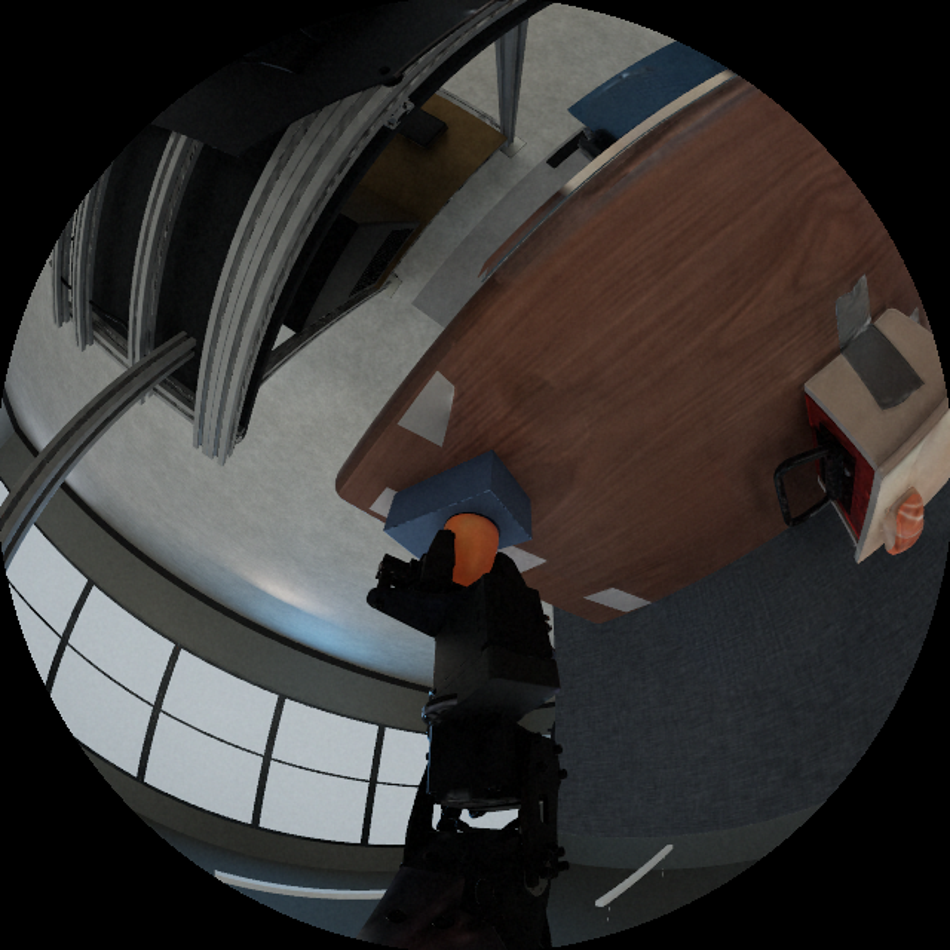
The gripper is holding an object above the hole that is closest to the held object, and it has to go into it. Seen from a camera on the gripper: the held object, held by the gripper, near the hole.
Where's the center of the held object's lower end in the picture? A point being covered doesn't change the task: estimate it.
(471, 532)
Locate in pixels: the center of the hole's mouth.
(472, 530)
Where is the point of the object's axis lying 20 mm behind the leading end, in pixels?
(467, 557)
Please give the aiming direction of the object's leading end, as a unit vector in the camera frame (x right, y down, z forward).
[0.08, -0.62, 0.78]
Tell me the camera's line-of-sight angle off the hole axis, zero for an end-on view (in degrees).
53
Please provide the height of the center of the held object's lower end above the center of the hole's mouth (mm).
4.7
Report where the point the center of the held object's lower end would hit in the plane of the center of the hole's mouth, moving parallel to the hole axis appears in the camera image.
(471, 526)
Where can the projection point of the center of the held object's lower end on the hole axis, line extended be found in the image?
(471, 536)
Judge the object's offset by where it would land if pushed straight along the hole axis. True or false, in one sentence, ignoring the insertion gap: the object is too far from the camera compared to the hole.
False, it is not too far from the camera.
